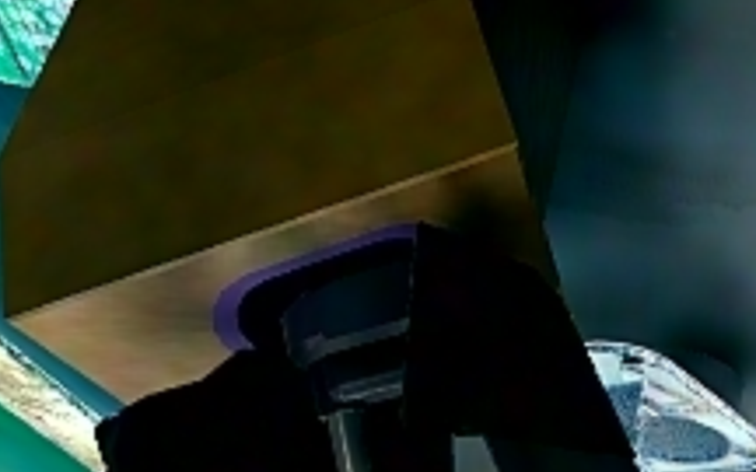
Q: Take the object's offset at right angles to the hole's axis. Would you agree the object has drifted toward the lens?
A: Yes
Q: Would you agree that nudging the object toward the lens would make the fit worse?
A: Yes
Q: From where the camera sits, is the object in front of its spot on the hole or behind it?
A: in front
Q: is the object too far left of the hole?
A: no
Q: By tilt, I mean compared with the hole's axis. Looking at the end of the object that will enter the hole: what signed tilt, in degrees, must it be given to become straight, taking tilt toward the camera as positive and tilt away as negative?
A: -13°
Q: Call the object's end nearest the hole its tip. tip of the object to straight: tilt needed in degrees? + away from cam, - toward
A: +13°
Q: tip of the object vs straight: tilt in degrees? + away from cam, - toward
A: -13°
